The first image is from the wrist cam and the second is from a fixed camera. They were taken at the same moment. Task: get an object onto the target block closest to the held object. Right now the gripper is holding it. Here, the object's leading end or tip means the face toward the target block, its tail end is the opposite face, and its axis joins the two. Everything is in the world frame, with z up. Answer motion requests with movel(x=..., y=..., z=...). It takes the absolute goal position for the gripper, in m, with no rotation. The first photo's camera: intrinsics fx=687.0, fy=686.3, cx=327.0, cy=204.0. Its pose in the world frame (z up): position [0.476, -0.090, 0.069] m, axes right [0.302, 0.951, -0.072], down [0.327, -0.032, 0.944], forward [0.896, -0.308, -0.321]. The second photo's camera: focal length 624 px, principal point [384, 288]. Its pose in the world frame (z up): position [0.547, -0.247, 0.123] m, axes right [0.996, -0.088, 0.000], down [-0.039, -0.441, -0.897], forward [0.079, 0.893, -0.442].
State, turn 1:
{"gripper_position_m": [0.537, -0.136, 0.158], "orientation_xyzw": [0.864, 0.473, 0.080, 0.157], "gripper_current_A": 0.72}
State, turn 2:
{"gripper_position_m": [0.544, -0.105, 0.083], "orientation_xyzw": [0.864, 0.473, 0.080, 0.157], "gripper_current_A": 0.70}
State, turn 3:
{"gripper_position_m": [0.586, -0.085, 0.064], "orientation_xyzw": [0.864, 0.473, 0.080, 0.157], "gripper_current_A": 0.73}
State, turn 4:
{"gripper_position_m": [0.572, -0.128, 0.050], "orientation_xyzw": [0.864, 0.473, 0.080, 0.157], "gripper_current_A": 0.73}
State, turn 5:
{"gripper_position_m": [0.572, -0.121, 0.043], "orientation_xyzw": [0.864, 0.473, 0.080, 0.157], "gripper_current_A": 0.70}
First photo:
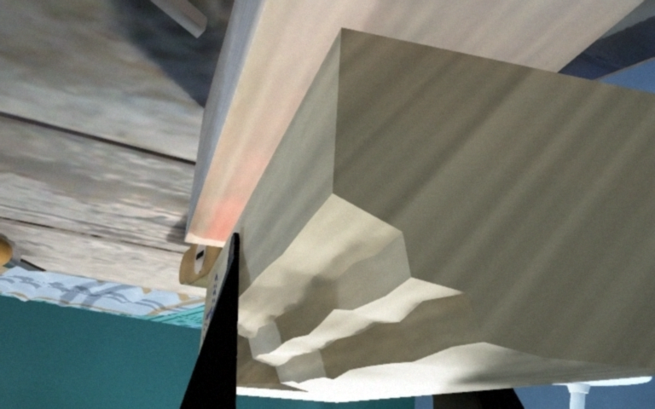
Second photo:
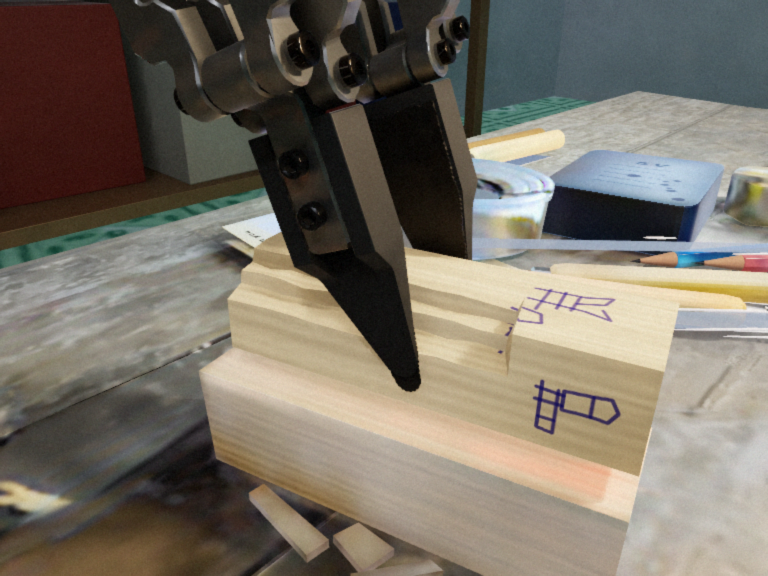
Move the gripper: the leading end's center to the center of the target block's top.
movel(x=0.566, y=-0.123, z=0.037)
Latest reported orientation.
[0.864, 0.473, 0.080, 0.157]
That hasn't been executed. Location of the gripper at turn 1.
[0.537, -0.136, 0.158]
